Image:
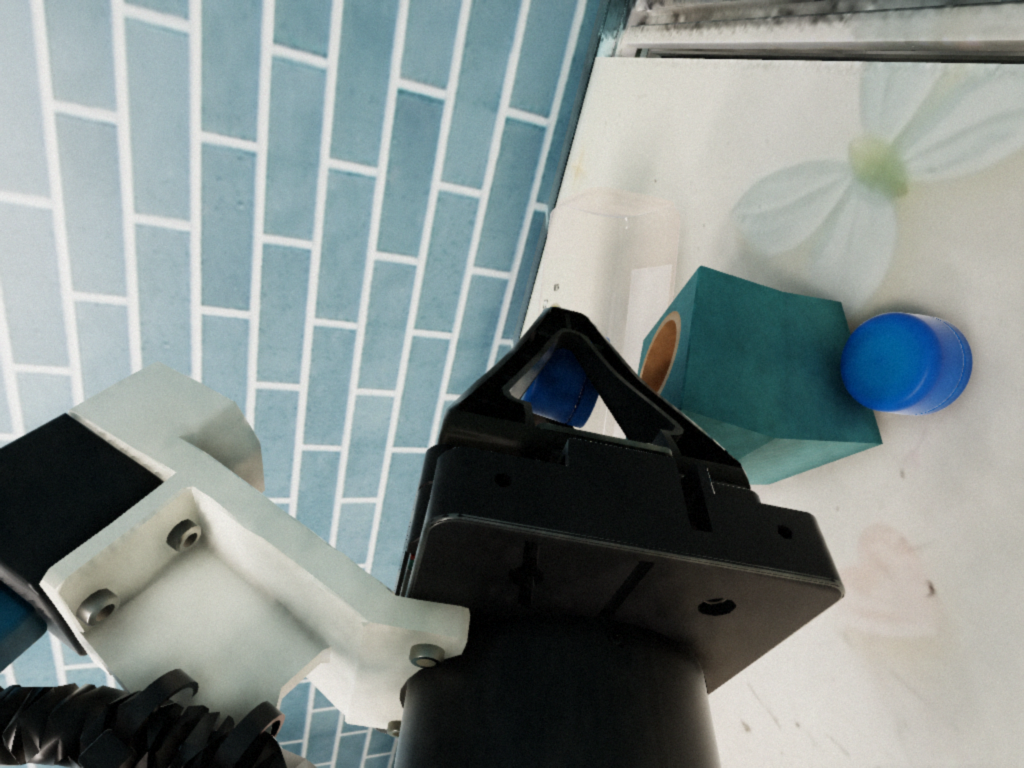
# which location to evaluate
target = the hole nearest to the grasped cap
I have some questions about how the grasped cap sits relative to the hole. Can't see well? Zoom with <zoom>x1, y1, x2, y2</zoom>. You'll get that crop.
<zoom>470, 230, 760, 520</zoom>
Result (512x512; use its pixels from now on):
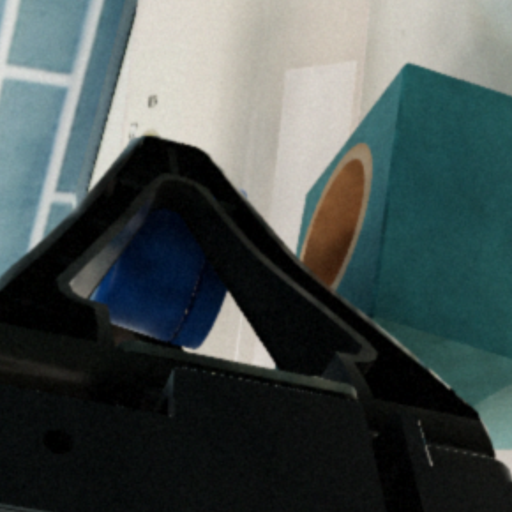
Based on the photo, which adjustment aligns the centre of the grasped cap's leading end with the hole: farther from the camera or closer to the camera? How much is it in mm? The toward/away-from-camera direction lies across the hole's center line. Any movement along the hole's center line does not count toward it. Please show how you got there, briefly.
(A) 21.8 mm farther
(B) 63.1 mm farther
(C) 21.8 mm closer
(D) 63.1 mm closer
Leading end at (218, 269), hole at (330, 234)
Gap along the axis ≈ 23.0 mm
Pushed straight in, it lands at (338, 307)
Its miss has a component of 31.6 px closer to the camera
Scale that way ≈ 1.45 px/mm
Offset = 31.6 / 1.45 = 21.8 mm
Final answer: A
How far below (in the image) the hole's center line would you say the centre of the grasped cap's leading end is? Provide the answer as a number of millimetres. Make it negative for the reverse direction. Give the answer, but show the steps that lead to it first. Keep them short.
Leading end at (218, 269), hole at (330, 234)
Gap along the axis ≈ 23.0 mm
Pushed straight in, it lands at (338, 307)
Its miss has a component of 67.2 px down in the image
Scale that way ≈ 5.22 px/mm
Offset = 67.2 / 5.22 = 12.9 mm
Final answer: 12.9
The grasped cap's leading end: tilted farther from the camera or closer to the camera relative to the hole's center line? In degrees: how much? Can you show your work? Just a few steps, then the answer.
If it were straight, the grasped cap would be seen about 80° from end-on
It's seen about 80° from end-on
Its tail end leans 80 - 80 = 0°
Final answer: 0 degrees
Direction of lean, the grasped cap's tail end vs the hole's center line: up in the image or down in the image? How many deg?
0 degrees
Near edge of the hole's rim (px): (352, 238)
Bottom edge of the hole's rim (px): (305, 308)
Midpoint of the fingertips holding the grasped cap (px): (140, 220)
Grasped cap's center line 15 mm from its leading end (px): (139, 245)
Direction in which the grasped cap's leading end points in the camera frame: [0.96, 0.29, 0.03]
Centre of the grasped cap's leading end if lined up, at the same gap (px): (222, 200)
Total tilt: 0 degrees
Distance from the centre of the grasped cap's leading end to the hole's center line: 25.2 mm
